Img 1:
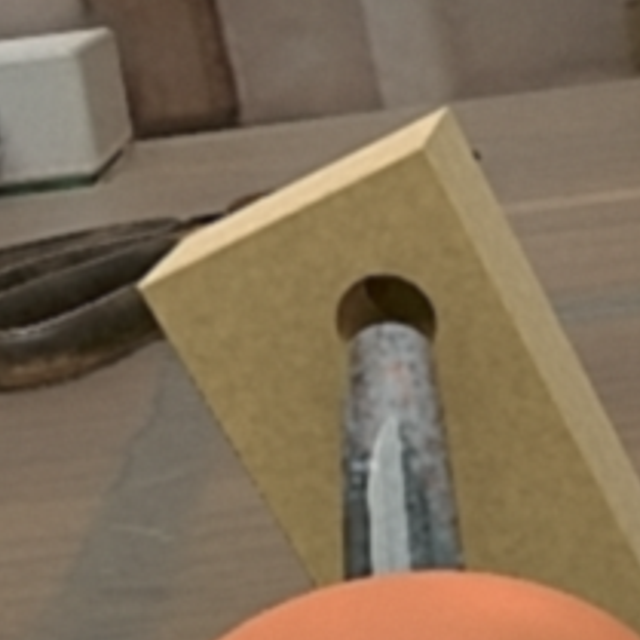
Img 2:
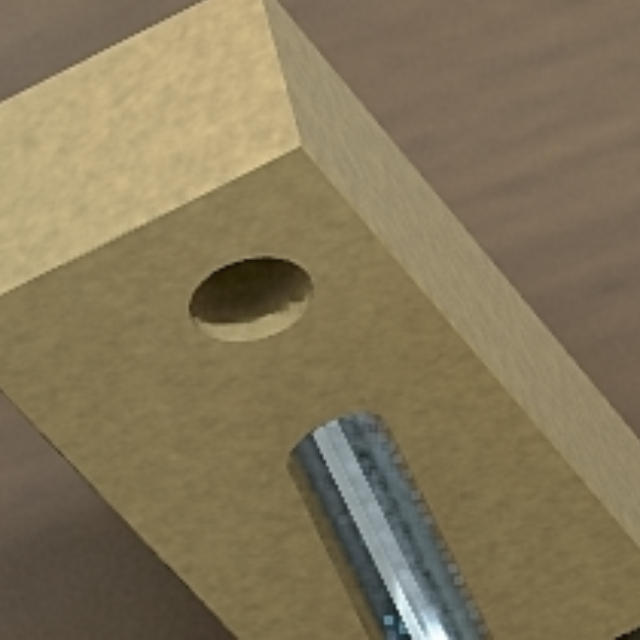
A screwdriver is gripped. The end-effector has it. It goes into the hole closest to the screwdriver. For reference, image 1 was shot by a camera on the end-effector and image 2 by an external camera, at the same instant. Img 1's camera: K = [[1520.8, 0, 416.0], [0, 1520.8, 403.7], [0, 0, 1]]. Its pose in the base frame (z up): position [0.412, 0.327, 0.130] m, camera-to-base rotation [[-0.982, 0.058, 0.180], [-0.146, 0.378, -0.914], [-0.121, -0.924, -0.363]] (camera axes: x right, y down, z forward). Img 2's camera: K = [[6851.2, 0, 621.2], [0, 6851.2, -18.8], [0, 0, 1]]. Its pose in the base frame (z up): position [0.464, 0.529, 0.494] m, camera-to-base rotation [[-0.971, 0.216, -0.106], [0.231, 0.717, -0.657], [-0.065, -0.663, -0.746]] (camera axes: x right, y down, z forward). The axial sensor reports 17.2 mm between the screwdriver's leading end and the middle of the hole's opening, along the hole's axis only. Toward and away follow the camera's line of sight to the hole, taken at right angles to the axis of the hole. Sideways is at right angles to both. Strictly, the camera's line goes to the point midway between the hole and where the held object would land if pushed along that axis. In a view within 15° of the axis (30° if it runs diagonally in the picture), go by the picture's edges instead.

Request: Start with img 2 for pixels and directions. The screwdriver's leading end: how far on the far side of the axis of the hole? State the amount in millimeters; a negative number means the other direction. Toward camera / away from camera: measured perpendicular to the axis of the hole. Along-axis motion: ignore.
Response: -2
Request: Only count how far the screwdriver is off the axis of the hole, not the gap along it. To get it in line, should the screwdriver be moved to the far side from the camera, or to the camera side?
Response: To the far side from the camera, 2 mm.
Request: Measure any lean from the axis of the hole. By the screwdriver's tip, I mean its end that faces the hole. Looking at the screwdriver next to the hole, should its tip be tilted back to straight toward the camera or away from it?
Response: Its tip should be tilted back away from the camera.
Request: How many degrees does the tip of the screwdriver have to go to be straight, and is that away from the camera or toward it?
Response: 10.0°, away from the camera
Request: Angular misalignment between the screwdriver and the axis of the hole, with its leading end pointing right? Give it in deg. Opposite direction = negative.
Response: -9.8
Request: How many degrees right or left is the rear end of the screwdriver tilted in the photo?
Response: 9.8° right.
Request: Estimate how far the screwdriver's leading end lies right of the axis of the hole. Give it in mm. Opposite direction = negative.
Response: 3
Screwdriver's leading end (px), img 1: (388, 366)
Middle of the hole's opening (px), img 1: (385, 323)
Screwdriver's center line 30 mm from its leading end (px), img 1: (405, 581)
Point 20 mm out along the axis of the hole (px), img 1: (346, 402)
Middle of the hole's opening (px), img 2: (251, 299)
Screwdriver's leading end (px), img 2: (336, 444)
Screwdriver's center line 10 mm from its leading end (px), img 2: (388, 551)
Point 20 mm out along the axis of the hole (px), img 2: (303, 498)
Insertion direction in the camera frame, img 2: [-0.23, -0.72, 0.66]
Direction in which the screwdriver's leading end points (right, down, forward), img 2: [-0.41, -0.76, 0.50]
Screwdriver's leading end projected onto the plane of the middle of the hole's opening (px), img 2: (291, 274)
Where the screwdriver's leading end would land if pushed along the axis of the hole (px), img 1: (418, 302)
